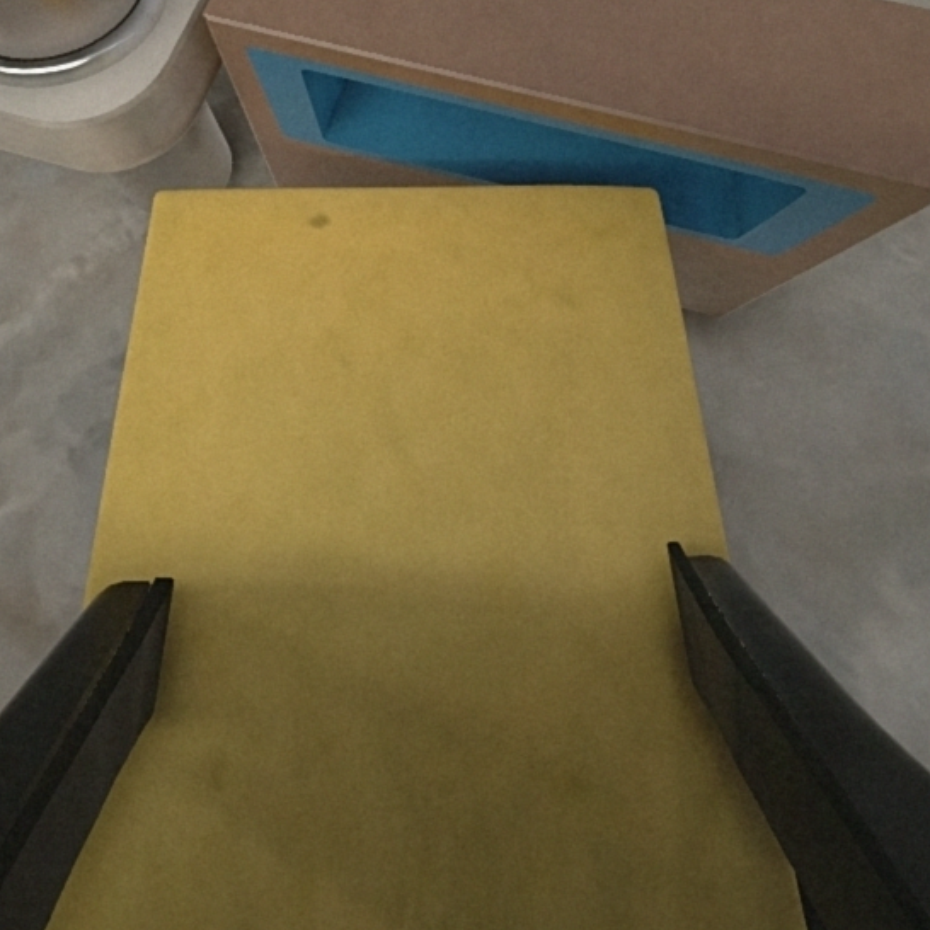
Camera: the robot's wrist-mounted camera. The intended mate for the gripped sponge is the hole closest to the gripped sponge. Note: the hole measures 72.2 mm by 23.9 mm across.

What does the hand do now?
Tilt the gripped sponge's back end 16° left, pivoting on its leading end. Shift the gripped sponge 16.5 mm right and 2.4 mm to the near side. Then slide it straight in.
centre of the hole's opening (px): (533, 160)
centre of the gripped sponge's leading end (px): (409, 210)
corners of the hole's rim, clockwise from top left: (301, 67), (812, 188), (738, 242), (318, 139)
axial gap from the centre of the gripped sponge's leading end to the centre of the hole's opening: 11.7 mm
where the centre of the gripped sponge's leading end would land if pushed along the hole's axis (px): (429, 142)
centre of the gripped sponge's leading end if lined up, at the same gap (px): (520, 232)
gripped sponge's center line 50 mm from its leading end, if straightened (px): (297, 614)
